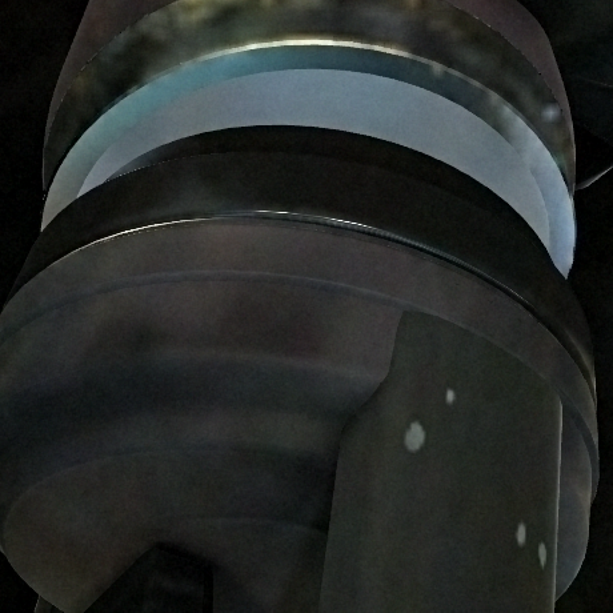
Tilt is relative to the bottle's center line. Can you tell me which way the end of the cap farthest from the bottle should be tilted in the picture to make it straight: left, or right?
Right
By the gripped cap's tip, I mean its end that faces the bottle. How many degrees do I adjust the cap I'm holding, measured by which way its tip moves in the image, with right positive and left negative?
-8°
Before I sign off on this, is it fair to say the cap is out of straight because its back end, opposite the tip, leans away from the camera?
Yes
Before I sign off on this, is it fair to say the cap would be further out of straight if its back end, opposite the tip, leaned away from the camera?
Yes
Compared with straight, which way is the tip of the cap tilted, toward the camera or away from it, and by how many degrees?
Toward the camera, 6°
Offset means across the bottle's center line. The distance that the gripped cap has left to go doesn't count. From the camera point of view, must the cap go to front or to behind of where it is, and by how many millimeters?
To front, 1 mm
